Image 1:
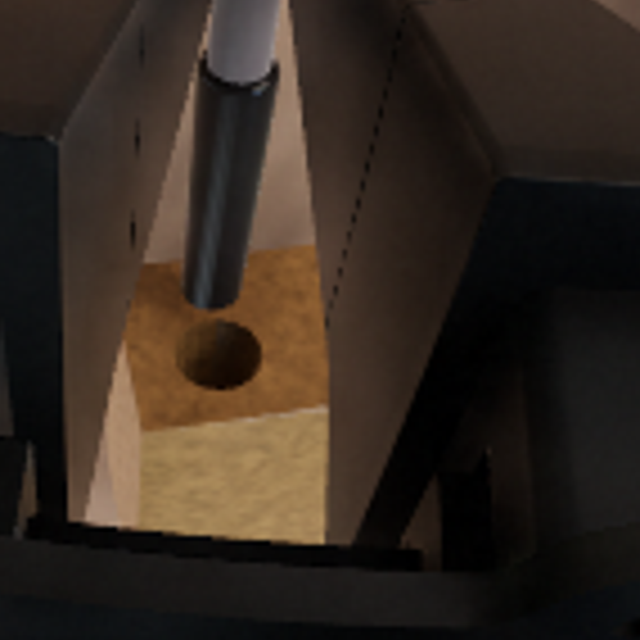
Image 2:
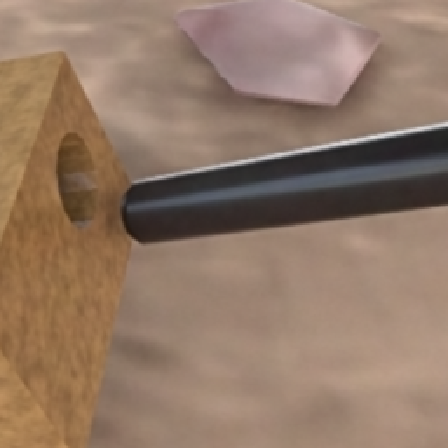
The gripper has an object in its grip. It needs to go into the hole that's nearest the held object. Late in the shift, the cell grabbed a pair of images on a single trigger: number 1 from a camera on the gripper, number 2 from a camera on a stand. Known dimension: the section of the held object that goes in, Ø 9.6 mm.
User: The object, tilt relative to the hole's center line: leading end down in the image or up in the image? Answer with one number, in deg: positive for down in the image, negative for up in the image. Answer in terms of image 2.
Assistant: 1
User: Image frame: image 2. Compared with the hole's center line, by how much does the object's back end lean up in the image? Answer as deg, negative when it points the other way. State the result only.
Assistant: 1
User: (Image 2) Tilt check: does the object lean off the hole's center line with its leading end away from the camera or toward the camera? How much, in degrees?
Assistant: 2° away
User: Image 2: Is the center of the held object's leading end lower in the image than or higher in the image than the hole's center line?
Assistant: Lower
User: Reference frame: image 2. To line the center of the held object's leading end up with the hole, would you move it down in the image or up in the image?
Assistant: Up
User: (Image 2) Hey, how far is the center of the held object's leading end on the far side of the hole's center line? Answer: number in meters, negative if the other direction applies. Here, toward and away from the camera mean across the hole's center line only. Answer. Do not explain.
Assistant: 0.005
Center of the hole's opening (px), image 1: (218, 354)
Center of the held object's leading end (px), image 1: (210, 293)
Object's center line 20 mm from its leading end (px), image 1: (222, 198)
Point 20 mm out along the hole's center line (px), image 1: (229, 260)
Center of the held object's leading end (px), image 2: (130, 214)
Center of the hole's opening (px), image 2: (77, 180)
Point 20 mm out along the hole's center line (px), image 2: (229, 157)
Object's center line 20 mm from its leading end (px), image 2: (278, 191)
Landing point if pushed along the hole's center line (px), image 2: (98, 219)
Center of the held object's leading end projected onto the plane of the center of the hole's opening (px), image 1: (208, 312)
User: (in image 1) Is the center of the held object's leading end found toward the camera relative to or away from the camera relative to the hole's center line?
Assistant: Away
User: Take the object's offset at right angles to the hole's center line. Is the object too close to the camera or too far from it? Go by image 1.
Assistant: Too far
